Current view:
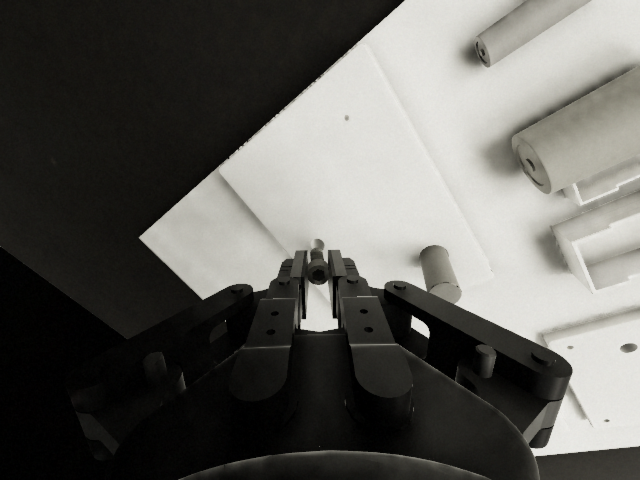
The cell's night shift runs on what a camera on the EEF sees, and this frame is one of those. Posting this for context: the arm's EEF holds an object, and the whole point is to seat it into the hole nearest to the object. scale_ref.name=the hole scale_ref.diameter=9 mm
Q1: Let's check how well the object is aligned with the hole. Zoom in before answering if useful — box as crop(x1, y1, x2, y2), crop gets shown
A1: crop(260, 210, 360, 310)
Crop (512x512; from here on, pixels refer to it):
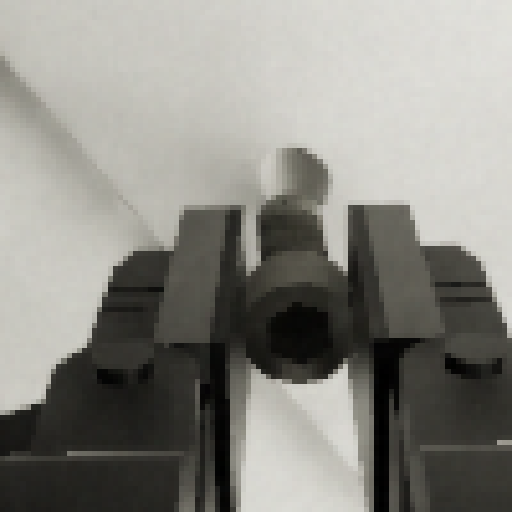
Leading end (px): [289, 221]
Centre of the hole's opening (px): [294, 178]
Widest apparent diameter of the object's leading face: 65 px
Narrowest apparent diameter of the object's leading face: 58 px
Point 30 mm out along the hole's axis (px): [241, 315]
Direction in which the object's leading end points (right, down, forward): [-0.05, -0.39, 0.92]
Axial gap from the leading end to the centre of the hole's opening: 5.9 mm
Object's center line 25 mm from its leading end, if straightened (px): [244, 340]
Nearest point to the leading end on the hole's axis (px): [285, 202]
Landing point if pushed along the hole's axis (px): [298, 197]
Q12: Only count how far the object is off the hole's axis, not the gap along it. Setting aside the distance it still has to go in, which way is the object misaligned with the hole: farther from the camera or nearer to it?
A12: Farther
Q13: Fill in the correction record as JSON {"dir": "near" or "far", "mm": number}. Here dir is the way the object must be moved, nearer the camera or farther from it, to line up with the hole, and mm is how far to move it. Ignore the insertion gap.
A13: {"dir": "near", "mm": 2.4}
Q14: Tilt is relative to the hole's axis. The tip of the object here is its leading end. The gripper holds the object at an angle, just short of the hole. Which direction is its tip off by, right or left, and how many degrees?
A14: Left, 10.9 degrees
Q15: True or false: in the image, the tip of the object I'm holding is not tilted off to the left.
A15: False
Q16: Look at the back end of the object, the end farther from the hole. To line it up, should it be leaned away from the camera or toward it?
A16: Away
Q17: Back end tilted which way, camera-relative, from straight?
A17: Toward the camera.
